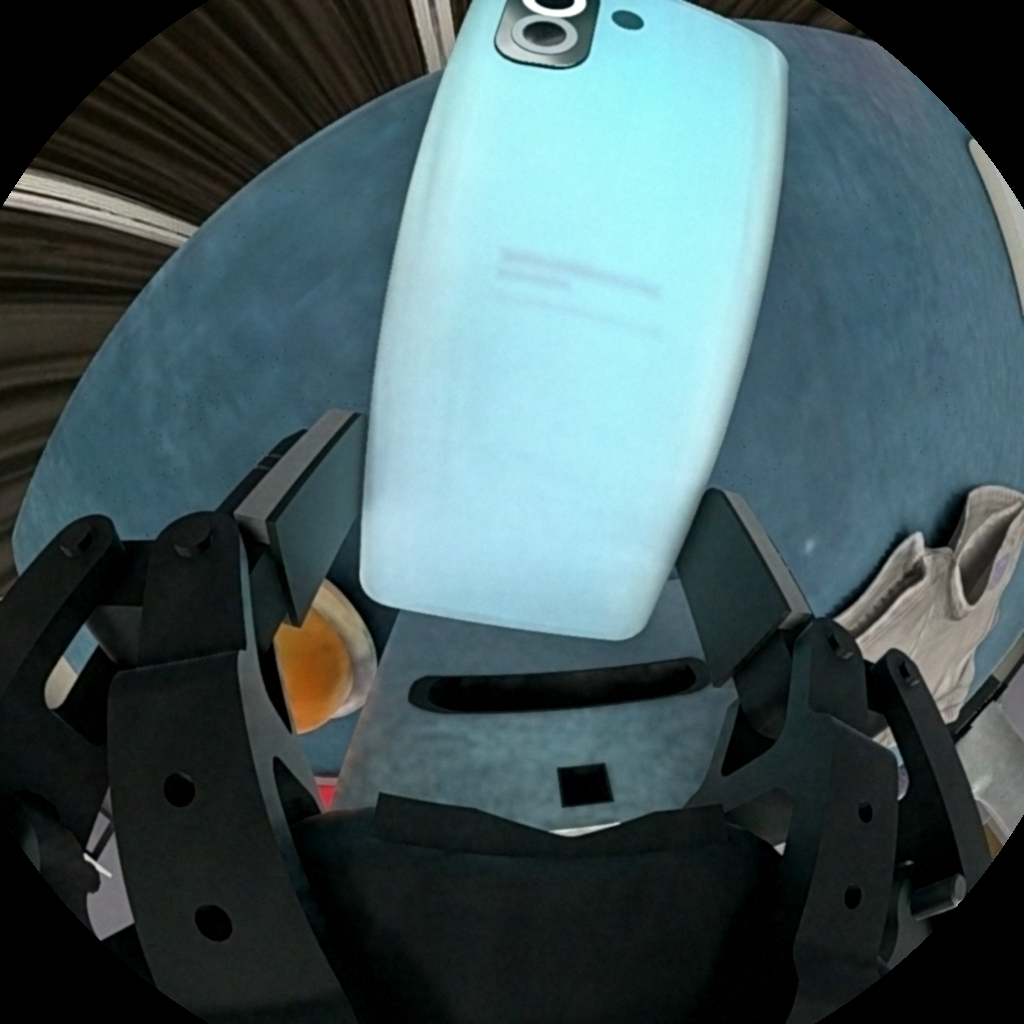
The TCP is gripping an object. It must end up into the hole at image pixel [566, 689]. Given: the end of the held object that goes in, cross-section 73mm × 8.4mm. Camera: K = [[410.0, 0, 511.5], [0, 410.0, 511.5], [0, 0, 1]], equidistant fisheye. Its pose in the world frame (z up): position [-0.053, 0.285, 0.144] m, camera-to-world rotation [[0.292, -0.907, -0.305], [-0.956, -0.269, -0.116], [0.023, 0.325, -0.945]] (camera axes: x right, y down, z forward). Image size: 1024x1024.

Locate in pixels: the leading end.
[504, 623]
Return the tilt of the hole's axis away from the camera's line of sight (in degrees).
46°
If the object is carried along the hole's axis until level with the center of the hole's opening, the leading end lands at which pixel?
[508, 693]
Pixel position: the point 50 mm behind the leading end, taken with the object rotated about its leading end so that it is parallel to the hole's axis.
[494, 417]
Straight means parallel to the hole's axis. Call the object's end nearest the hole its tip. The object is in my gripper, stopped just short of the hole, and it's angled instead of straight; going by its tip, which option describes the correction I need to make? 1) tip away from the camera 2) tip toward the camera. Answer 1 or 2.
2
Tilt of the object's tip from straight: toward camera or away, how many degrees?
Away, 5°
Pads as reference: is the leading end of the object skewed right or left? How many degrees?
right, 1°
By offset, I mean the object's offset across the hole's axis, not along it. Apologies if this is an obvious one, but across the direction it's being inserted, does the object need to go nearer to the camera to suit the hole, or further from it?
further
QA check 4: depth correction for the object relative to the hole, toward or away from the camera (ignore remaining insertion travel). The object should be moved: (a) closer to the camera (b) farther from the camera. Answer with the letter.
b
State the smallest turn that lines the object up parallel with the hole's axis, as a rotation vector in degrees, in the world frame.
[-2, 6, 13]
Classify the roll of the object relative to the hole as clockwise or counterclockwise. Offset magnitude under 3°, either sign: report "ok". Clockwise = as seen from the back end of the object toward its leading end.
ok
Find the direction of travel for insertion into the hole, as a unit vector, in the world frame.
[-0.94, -0.33, 0.00]
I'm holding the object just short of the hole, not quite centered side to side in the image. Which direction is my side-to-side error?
Leftward.
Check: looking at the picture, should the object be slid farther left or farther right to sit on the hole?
Farther right
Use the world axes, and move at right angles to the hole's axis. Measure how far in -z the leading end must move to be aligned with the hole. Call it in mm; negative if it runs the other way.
0.3
